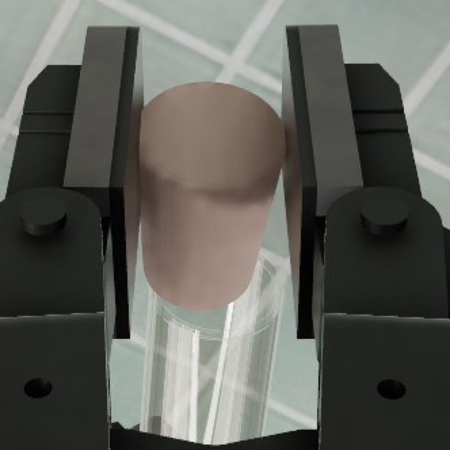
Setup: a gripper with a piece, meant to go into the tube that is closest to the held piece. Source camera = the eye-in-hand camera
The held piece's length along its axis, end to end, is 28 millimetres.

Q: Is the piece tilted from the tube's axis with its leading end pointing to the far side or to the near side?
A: Far side
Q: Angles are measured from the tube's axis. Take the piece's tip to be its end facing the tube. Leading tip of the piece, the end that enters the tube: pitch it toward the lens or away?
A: Toward the lens
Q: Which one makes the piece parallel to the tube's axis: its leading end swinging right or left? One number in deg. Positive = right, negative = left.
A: 0
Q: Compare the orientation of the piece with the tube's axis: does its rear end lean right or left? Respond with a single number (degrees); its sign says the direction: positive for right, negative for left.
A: 0
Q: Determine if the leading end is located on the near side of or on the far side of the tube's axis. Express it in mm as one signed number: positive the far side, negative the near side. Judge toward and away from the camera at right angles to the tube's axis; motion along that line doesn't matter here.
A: 0.3
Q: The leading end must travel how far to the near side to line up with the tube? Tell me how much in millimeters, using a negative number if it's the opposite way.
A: 0.3
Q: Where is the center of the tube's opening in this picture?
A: [217, 284]
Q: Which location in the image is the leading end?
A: [198, 268]
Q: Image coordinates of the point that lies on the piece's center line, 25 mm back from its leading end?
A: [209, 146]
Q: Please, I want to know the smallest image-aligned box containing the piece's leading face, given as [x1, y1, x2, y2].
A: [142, 226, 253, 313]
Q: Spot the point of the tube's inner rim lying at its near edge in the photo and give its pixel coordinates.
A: [213, 328]
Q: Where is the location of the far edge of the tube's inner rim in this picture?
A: [220, 243]
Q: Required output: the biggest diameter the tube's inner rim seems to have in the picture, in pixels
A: 119 px
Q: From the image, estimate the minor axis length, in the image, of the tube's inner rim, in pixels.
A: 84 px
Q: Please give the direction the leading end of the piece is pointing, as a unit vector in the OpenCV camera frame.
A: [-0.04, 0.70, 0.71]
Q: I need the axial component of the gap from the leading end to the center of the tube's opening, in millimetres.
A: 2.4 mm
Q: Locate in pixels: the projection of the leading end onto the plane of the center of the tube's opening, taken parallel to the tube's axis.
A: [196, 281]
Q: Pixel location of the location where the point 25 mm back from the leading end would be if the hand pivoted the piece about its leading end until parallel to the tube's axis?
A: [211, 131]
